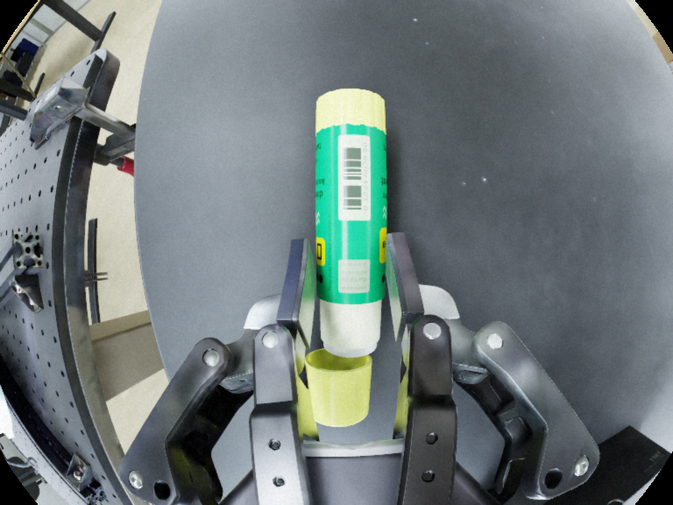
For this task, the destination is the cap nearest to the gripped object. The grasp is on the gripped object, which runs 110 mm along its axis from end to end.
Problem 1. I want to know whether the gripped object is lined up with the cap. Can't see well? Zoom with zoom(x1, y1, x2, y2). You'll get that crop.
zoom(190, 100, 530, 440)
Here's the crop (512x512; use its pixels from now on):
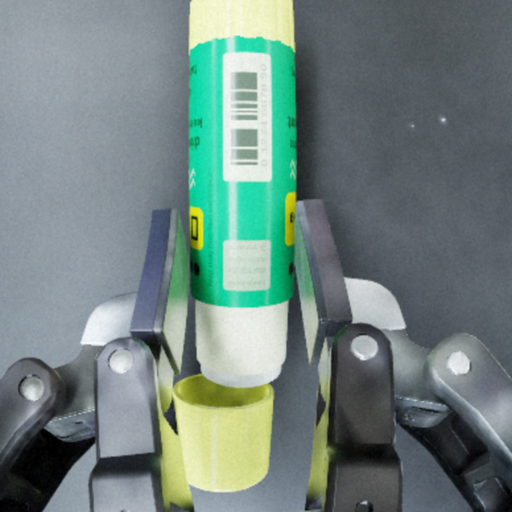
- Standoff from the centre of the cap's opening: 6 mm
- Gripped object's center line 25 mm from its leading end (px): (242, 292)
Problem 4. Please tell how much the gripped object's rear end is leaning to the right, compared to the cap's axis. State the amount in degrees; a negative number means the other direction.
-1
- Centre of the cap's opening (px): (223, 388)
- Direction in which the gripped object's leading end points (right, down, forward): [0.00, 0.99, 0.12]
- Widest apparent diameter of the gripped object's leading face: 80 px
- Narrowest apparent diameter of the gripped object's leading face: 36 px
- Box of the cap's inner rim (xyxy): [177, 373, 267, 407]
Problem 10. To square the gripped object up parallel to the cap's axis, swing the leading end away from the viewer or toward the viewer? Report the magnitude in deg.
7 deg toward
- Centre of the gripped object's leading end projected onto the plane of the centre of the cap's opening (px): (240, 385)
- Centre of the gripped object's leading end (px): (240, 369)
